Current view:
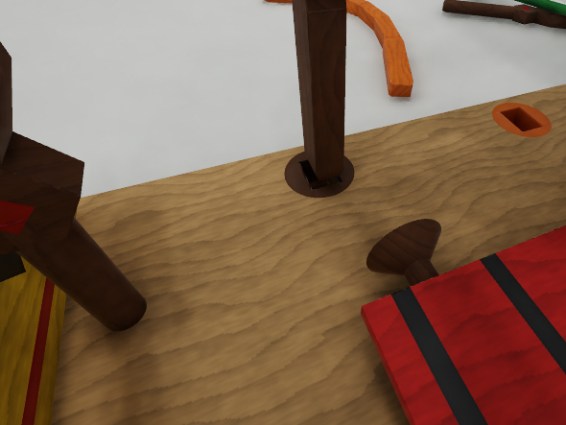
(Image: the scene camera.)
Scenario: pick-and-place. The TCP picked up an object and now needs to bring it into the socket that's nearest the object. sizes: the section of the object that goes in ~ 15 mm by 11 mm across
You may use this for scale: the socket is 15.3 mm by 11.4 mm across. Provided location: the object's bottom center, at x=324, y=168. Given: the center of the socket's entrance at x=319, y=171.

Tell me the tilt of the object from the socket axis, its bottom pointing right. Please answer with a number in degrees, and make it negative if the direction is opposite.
0
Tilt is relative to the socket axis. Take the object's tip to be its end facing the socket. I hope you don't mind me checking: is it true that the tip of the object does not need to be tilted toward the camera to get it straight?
Yes
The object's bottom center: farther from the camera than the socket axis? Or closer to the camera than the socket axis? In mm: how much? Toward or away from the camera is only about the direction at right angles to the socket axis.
1 mm closer
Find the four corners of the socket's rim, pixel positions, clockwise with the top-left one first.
x=299, y=162, x=326, y=155, x=340, y=181, x=311, y=189
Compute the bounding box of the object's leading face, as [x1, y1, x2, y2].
[307, 155, 341, 182]
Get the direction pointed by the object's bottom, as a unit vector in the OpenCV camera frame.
[-0.04, 0.70, 0.71]
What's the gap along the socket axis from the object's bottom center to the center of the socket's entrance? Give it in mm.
2 mm
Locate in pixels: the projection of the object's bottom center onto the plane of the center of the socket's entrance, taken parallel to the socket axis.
x=324, y=172
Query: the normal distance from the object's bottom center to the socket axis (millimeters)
2
